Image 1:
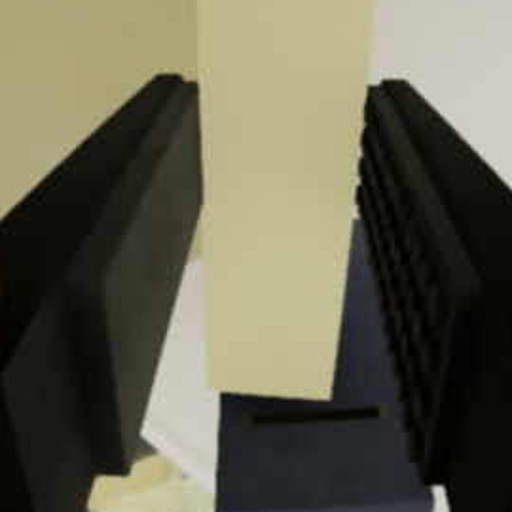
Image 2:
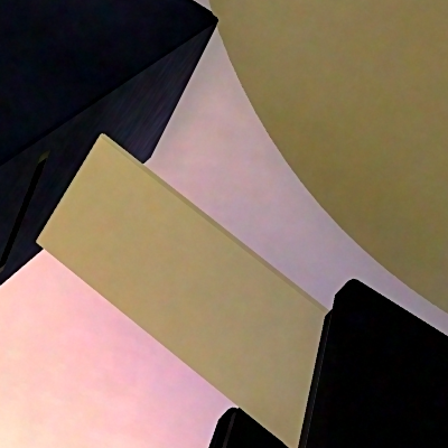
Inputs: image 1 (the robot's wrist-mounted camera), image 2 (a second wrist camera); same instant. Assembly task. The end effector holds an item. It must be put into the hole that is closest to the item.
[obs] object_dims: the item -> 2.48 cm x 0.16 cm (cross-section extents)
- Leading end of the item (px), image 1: (268, 394)
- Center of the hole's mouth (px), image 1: (315, 416)
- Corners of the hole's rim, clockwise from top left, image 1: (251, 414), (378, 406), (380, 417), (251, 425)
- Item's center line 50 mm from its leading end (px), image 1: (278, 180)
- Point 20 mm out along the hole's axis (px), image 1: (313, 347)
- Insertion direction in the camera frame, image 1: [0.06, 0.84, 0.54]
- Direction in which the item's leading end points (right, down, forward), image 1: [-0.03, 0.84, 0.54]
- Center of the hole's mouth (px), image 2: (20, 217)
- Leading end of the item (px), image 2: (67, 189)
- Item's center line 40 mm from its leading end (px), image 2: (254, 339)
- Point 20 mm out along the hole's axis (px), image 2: (112, 281)
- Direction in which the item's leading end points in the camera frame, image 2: [-0.77, -0.63, 0.11]
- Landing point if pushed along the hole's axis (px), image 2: (42, 172)
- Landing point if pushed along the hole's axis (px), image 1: (270, 410)
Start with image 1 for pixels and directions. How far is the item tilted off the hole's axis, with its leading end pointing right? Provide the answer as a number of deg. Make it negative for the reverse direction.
-5
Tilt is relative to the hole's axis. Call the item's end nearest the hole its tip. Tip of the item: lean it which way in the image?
Right
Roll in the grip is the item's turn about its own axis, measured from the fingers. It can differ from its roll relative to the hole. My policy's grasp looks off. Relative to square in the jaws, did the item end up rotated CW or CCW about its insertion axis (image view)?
CW
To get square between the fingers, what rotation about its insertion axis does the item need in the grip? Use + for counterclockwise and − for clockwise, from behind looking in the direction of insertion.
3°
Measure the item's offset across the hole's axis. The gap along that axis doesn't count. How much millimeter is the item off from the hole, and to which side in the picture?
9.2 mm to the left
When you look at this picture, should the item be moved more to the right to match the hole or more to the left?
right
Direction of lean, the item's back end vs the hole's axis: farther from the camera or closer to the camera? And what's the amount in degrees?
0 degrees
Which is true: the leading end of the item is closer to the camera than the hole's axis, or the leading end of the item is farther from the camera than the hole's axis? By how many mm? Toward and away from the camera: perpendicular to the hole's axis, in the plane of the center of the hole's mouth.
Farther, 2.3 mm
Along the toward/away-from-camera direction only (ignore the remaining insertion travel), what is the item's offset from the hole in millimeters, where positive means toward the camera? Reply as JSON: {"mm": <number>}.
{"mm": -2.3}
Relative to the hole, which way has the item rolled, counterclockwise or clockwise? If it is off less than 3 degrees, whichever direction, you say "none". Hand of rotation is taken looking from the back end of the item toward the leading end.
Clockwise
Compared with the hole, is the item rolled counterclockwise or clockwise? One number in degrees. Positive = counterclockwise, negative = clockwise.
-6
